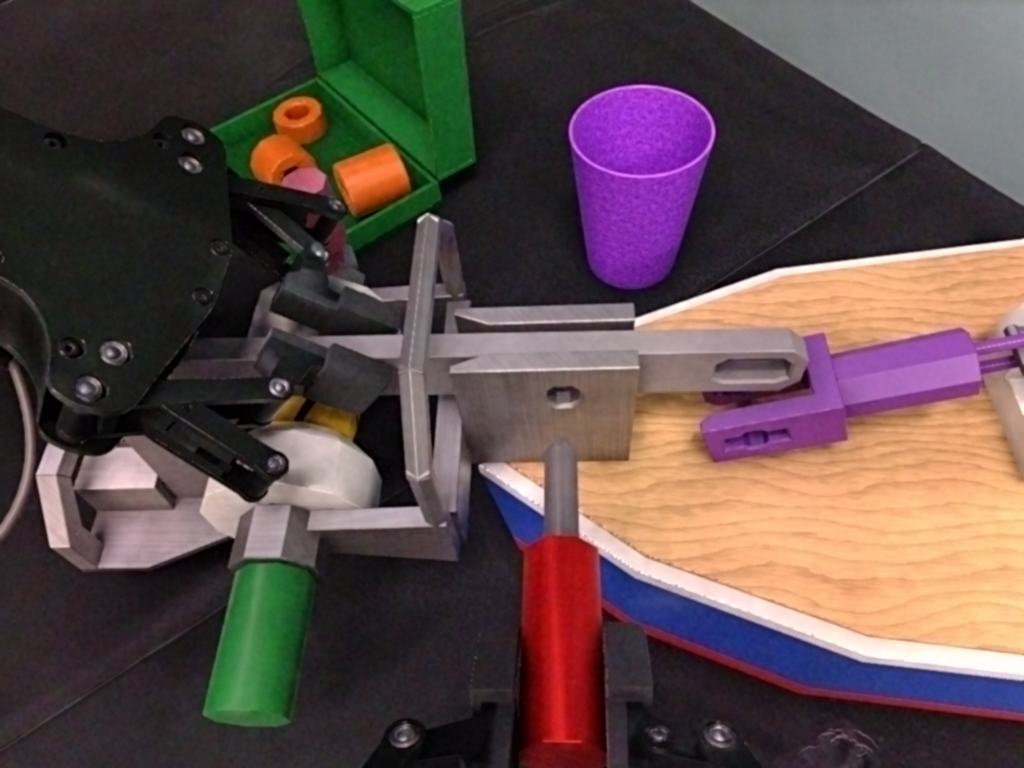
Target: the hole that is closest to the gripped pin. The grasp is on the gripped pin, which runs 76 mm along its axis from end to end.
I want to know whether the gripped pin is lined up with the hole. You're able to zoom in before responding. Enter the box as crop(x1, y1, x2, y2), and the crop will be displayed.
crop(450, 320, 730, 600)
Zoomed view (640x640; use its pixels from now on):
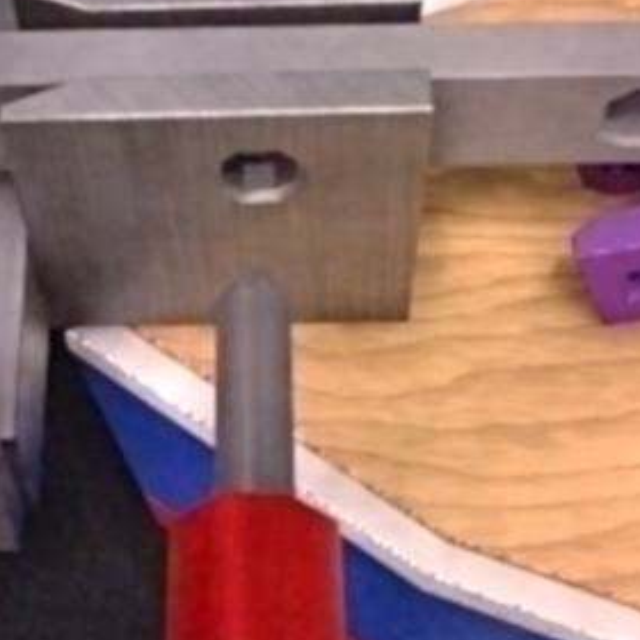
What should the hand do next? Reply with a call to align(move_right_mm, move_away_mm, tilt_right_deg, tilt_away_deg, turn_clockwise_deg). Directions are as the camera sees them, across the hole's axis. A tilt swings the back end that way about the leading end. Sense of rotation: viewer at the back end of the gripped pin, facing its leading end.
align(0.9, 9.3, 0, 12, 0)
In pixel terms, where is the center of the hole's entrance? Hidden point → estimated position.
(259,176)
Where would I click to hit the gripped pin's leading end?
(253,277)
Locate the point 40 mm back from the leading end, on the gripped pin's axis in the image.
(255,599)
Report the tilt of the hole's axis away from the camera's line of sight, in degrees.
57.1 degrees
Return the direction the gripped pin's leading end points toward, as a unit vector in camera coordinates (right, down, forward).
[0.04, -0.70, 0.71]
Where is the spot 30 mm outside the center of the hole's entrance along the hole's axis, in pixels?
(263,403)
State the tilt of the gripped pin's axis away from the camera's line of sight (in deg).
48.6 degrees
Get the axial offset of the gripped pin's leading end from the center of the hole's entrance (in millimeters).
19.3 mm
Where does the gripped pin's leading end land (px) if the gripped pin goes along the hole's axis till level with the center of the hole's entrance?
(251,133)
